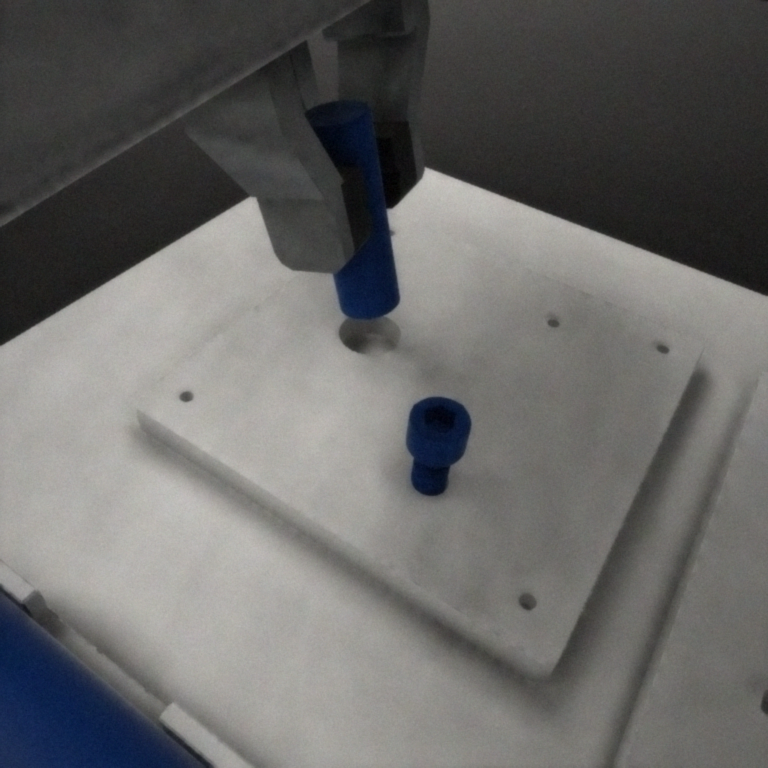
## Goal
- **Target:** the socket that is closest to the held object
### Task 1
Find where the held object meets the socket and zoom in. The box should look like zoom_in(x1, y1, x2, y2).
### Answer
zoom_in(280, 60, 630, 410)
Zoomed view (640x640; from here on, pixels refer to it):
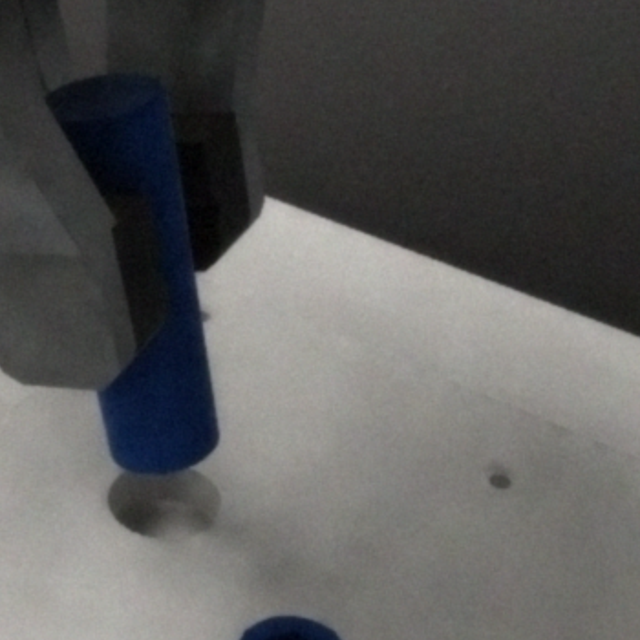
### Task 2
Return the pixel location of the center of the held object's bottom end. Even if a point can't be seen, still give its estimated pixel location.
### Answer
[165, 444]
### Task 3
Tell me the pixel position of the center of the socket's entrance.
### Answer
[165, 499]
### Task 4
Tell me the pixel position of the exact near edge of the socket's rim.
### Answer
[162, 538]
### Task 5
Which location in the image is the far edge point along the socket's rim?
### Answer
[167, 462]
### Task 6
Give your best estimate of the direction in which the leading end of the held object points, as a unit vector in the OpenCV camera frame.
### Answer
[0.14, 0.75, 0.65]
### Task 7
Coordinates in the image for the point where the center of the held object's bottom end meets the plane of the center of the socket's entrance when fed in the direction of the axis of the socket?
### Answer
[161, 495]
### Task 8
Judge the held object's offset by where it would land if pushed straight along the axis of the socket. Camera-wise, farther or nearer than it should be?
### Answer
Farther
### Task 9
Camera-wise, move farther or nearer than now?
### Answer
Nearer
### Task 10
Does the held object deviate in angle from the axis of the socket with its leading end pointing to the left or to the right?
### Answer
Right
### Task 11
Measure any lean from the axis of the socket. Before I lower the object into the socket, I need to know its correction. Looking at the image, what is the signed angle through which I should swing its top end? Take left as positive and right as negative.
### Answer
-12.4°
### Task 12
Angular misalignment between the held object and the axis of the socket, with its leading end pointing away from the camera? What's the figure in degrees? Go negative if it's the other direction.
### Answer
-4.6
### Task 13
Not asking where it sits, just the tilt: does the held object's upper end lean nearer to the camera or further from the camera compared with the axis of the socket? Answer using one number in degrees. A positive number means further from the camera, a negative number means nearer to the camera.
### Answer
+4.6
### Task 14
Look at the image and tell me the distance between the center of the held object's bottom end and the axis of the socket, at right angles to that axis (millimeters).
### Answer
1.0
